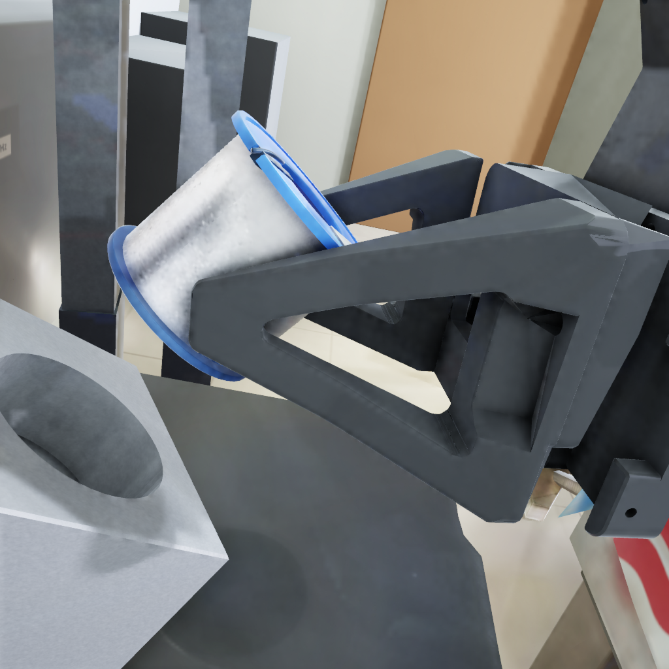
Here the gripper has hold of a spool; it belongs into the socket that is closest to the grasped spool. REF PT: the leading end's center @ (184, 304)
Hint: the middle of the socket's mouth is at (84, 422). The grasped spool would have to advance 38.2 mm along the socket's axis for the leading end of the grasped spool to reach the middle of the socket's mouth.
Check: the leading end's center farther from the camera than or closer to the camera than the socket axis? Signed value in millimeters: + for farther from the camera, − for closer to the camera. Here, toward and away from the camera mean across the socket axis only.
3
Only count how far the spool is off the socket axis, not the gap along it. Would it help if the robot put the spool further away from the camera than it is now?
No
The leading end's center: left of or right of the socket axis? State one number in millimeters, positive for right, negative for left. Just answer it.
-2
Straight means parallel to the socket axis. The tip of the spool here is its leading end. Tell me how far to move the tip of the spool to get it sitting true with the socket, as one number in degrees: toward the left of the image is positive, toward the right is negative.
-5.9°
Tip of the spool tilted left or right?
Left
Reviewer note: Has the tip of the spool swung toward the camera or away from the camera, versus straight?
The tip has swung 9.7° away from the camera.
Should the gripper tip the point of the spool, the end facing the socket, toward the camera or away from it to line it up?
Toward the camera
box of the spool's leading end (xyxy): [106, 230, 249, 382]
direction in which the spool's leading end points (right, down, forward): [-0.77, 0.60, 0.21]
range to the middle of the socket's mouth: 16.1 cm
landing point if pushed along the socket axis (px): (82, 413)
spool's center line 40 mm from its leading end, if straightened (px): (295, 186)
